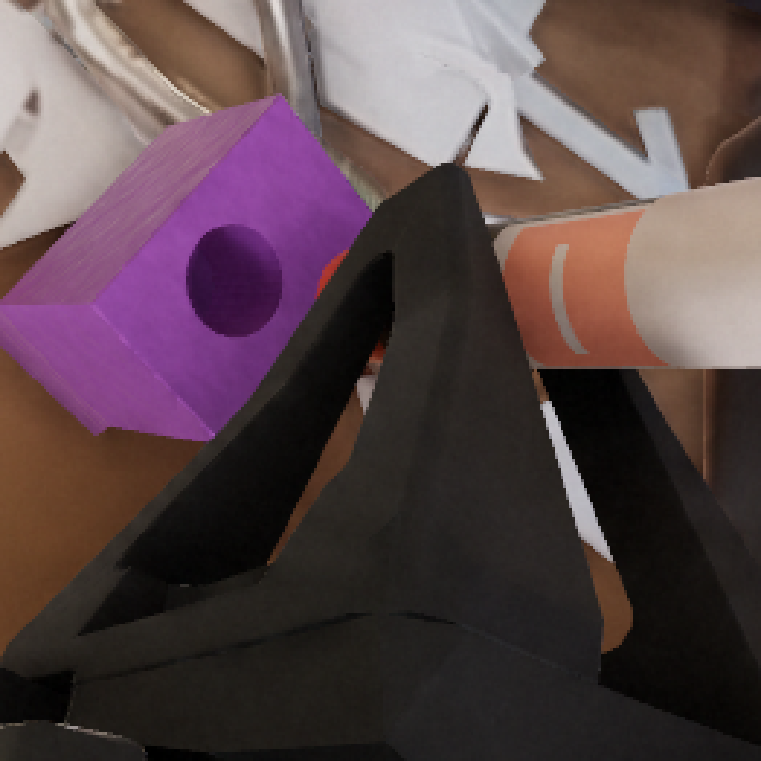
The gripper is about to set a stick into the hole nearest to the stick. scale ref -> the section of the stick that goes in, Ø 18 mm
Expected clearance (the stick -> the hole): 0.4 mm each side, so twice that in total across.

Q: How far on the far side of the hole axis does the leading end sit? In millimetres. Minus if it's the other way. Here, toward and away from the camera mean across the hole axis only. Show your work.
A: Leading end at (363, 303), hole at (235, 280)
Gap along the axis ≈ 30.1 mm
Pushed straight in, it lands at (248, 307)
Its miss has a component of 11.7 px further from the camera
Scale that way ≈ 5.09 px/mm
Offset = 11.7 / 5.09 = 2.3 mm
Final answer: 2.3
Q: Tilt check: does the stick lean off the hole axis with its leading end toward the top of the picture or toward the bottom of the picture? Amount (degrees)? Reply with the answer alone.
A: 0 degrees
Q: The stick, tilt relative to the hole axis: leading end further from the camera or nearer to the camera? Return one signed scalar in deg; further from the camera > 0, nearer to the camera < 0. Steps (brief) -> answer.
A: If it were straight, the stick would be seen about 39° from end-on
It's seen about 32° from end-on
Its rear end leans 39 - 32 = 7° nearer to the camera, so its leading end points further from the camera
Final answer: 7
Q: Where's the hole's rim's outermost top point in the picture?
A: (232, 223)
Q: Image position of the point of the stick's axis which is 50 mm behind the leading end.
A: (606, 286)
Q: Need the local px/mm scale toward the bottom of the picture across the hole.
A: 6.1
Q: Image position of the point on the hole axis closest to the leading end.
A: (348, 272)
